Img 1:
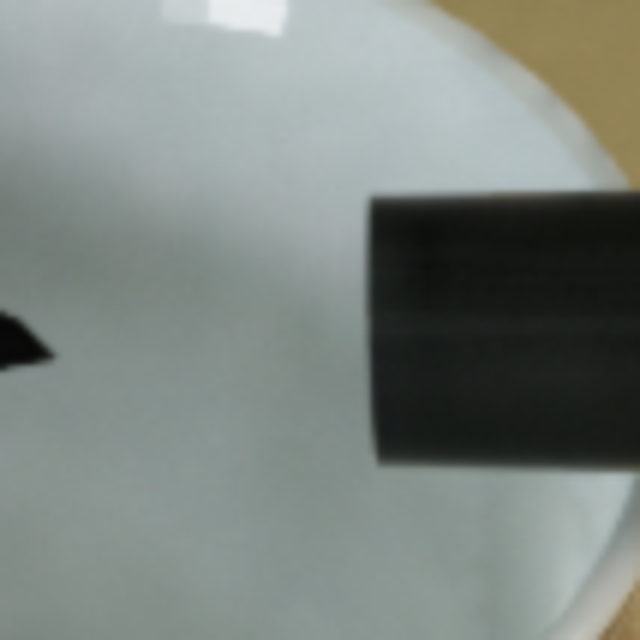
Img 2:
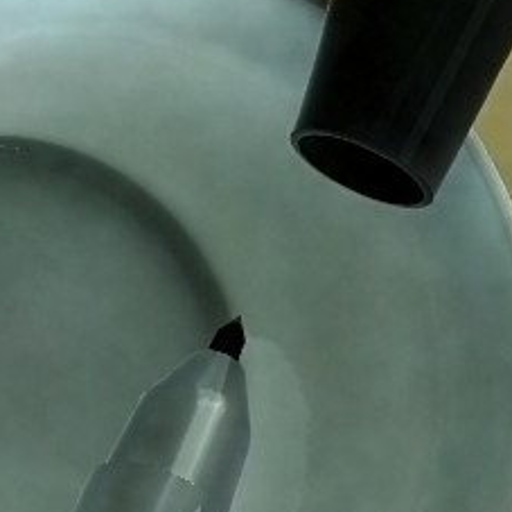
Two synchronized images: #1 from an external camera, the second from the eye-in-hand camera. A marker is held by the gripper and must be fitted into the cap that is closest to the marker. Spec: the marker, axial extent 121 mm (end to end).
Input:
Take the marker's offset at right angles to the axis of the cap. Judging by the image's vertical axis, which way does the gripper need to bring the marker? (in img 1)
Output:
Up

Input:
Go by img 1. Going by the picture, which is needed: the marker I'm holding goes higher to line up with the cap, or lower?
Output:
higher

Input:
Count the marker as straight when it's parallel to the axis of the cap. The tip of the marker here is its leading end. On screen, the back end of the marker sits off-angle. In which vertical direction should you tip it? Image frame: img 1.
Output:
Down

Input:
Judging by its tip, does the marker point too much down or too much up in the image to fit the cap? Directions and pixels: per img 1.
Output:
down

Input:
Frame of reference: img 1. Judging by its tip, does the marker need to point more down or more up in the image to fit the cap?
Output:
up

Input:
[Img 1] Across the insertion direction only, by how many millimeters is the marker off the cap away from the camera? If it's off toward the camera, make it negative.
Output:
+5.5 mm

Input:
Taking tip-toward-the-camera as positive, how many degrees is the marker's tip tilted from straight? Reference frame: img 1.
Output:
-12 degrees

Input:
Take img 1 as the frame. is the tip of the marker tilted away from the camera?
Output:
yes

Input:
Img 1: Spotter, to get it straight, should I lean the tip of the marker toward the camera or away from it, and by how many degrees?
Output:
Toward the camera, 12°
